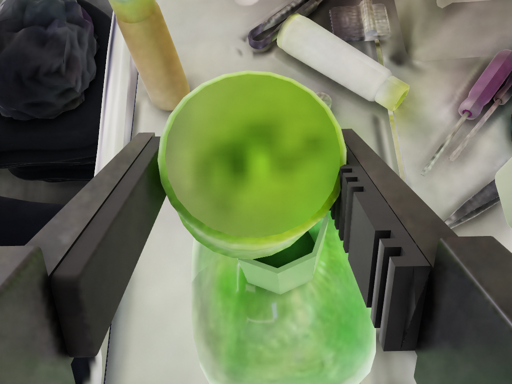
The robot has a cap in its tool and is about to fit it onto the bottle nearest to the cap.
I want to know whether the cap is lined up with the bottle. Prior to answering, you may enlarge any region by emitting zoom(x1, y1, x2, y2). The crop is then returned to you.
zoom(110, 74, 420, 384)
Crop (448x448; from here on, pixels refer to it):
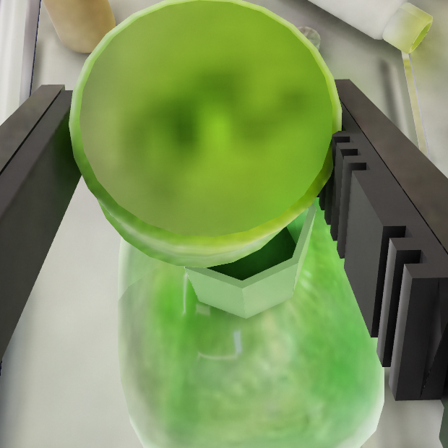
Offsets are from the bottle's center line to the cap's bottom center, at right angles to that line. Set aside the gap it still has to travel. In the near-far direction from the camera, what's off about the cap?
It's too far from the camera.
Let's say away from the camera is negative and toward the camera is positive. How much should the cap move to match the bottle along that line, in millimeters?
+3 mm
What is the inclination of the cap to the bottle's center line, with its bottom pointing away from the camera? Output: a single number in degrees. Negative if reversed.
13
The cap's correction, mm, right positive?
6 mm
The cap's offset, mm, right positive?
-6 mm
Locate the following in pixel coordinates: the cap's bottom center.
(197, 161)
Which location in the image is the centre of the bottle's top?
(239, 212)
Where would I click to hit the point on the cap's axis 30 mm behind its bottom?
(192, 107)
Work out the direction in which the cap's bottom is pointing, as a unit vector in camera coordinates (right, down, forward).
[0.00, 0.21, 0.98]
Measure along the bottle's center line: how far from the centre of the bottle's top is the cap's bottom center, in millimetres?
20 mm
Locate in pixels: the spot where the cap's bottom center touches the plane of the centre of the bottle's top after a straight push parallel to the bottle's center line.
(206, 202)
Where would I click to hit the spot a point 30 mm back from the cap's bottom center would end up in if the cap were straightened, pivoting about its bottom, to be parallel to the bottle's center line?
(177, 62)
